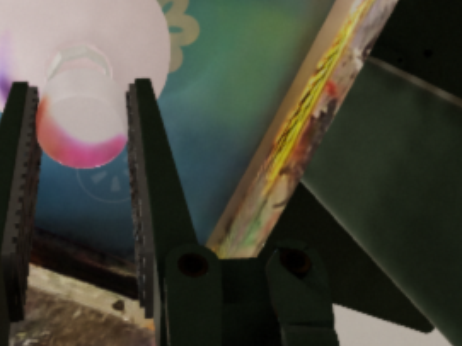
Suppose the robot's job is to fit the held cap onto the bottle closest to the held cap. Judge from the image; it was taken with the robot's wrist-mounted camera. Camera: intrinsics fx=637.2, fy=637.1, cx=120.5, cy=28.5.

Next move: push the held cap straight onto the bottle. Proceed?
No. Tilt the held cap's rear end 6.8° to the right and 6.9° nearer to the camera, pivoting on its leading end. Move the held cap 1.9 mm nearer to the camera. Then guide it straight on.

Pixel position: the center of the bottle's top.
(80, 84)

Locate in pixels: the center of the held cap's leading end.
(83, 107)

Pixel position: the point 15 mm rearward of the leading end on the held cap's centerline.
(82, 130)

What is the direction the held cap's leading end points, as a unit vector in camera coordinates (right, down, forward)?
[-0.04, -0.34, 0.94]

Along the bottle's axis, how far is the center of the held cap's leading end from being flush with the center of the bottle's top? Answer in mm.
17.4 mm

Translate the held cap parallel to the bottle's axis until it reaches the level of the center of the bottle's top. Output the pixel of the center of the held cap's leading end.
(79, 90)
